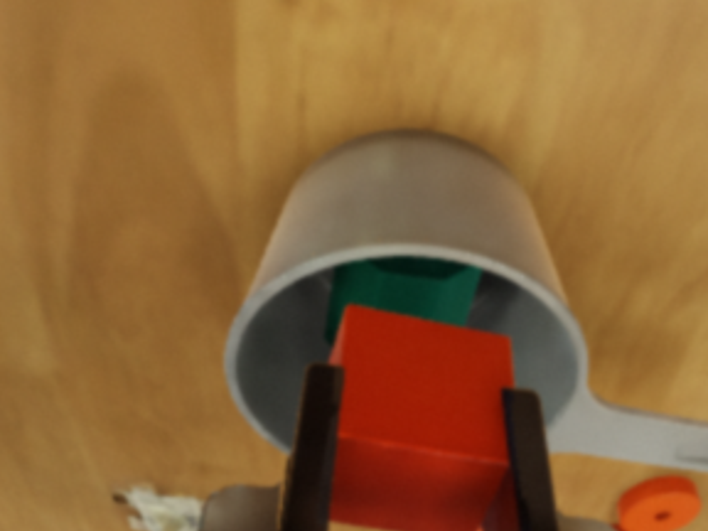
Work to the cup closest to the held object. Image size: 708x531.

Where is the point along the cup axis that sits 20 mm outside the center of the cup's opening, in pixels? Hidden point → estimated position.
(404, 456)
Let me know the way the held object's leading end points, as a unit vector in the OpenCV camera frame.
[-0.01, -0.57, 0.82]
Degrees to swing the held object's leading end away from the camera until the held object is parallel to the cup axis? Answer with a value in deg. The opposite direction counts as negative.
-0.6
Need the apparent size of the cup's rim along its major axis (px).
341 px
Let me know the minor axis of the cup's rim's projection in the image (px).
224 px
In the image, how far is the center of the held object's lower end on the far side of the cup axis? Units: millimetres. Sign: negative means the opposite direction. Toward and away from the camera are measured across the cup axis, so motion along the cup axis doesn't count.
-20.2
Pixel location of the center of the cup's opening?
(405, 388)
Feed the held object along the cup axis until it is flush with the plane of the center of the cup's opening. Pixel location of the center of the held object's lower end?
(412, 328)
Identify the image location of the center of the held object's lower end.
(411, 365)
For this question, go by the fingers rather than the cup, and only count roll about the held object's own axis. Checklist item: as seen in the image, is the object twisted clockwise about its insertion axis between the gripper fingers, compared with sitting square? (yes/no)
Yes
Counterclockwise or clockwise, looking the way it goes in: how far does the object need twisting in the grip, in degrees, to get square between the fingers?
counterclockwise, 5.1 degrees
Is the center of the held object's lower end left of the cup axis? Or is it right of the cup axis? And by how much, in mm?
Right, 1.3 mm
